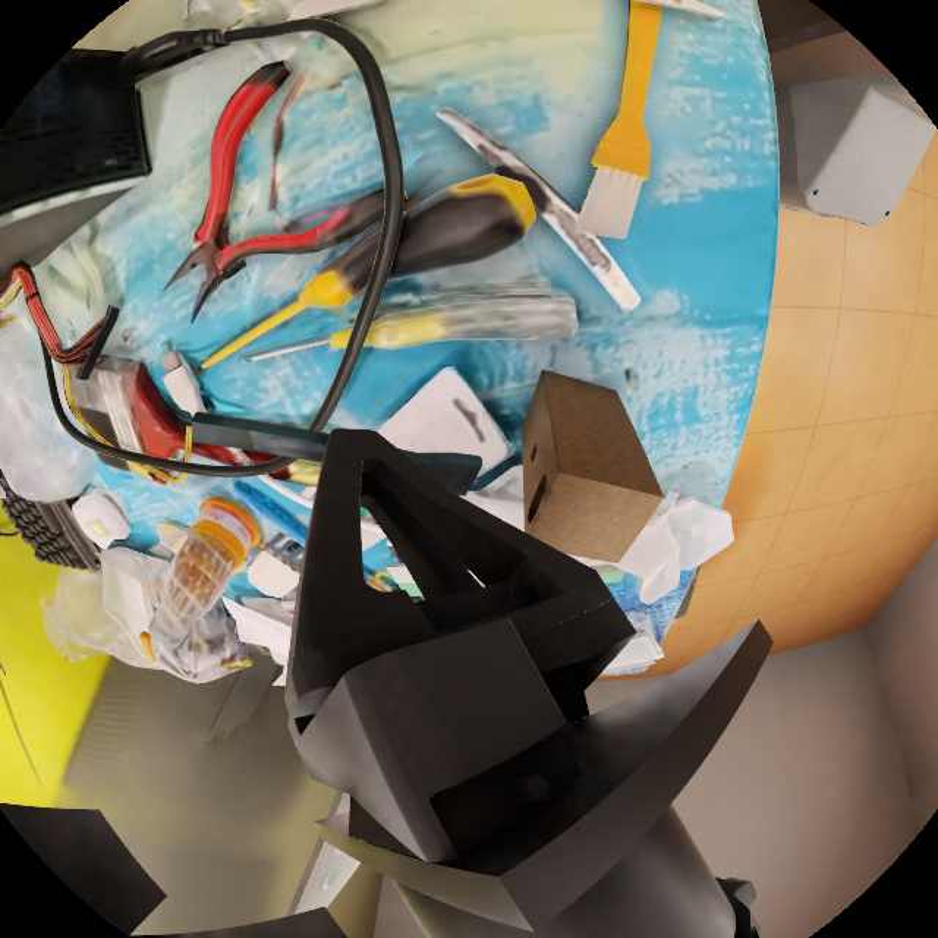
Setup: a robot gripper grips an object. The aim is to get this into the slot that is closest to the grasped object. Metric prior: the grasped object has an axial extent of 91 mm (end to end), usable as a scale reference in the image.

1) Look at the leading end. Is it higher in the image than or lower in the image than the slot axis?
Higher
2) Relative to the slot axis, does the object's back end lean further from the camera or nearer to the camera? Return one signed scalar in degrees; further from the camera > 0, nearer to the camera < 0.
-24
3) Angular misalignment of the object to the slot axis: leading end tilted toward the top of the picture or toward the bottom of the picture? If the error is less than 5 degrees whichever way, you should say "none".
none
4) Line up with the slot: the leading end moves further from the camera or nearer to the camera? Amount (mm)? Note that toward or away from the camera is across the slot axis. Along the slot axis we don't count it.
Further, 2 mm
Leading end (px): (472, 476)
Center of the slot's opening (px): (536, 500)
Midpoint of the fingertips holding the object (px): (351, 447)
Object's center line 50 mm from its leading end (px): (326, 452)
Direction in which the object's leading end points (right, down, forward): [0.87, 0.15, 0.47]
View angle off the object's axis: 62 degrees
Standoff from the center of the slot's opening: 24 mm
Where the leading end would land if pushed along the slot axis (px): (540, 491)
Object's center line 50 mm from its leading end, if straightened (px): (332, 444)
